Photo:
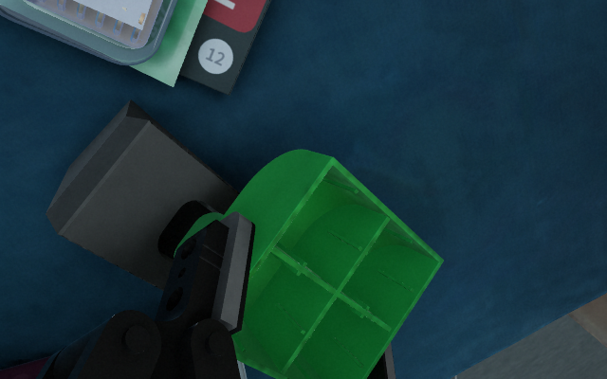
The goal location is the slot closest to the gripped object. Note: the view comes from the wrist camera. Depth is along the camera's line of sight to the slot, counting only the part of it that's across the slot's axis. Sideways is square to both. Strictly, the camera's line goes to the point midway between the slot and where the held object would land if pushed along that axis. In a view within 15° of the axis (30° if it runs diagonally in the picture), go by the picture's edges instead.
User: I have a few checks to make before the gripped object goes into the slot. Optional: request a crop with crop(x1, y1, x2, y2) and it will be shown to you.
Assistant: crop(60, 89, 350, 379)
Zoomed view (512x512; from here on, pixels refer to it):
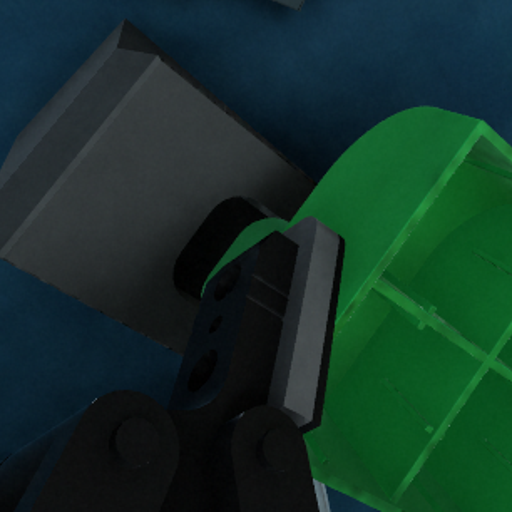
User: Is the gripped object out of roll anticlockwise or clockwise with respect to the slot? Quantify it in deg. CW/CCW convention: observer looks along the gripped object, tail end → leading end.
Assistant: anticlockwise, 2 degrees
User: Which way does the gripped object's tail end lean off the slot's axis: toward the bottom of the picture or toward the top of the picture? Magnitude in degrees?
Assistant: down, 7 degrees
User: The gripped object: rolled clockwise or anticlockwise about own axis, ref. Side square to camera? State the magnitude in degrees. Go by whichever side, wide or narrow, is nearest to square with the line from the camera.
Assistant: anticlockwise, 13 degrees
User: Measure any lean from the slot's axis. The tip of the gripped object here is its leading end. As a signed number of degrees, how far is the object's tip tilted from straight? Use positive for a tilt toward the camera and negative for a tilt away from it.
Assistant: -7°
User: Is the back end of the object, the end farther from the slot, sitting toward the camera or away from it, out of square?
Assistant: Toward the camera
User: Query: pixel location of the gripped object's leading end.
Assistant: [322, 316]
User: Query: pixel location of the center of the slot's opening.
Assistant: [284, 291]
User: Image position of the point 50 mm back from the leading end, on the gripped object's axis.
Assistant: [415, 416]
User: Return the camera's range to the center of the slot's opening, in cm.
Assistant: 20.3 cm
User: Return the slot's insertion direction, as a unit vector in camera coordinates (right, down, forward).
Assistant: [-0.60, -0.18, 0.78]
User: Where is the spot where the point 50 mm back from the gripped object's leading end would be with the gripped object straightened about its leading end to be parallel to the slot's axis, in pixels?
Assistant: [452, 402]
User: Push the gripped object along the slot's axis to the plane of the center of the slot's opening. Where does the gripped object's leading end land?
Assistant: [284, 291]
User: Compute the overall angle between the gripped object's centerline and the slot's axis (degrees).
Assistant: 9 degrees
